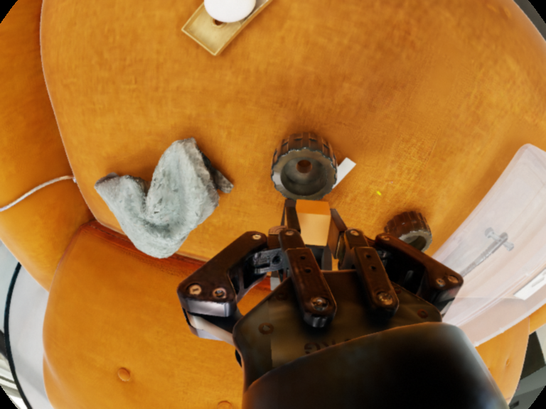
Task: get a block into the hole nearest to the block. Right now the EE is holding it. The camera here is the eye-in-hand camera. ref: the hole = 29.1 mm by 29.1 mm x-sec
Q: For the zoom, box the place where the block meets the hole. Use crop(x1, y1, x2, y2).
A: crop(260, 200, 360, 300)
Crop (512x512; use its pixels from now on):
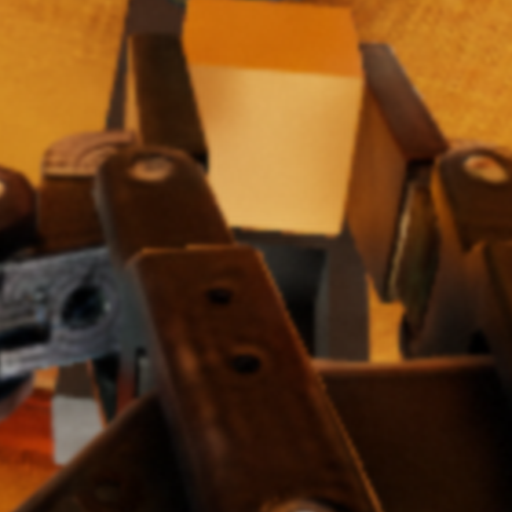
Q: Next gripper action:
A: Swing the block's tail end 15.2° closer to the camera, pivoting on its leading end. Shift the block 5.9 mm closer to the camera. Then guide it straight in.
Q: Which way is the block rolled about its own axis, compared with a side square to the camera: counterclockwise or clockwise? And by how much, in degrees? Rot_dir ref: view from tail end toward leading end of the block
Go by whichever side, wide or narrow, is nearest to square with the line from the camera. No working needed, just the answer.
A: 3.0° counterclockwise
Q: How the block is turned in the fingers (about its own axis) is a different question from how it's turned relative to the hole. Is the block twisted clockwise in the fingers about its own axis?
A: Yes
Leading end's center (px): (254, 185)
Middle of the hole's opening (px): (240, 308)
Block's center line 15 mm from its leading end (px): (264, 97)
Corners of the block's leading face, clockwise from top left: (177, 138), (331, 152), (339, 236), (165, 221)
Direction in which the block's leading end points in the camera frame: [-0.03, 0.92, 0.39]
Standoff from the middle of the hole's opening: 23.1 mm
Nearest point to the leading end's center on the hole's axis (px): (254, 213)
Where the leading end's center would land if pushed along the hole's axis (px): (240, 280)
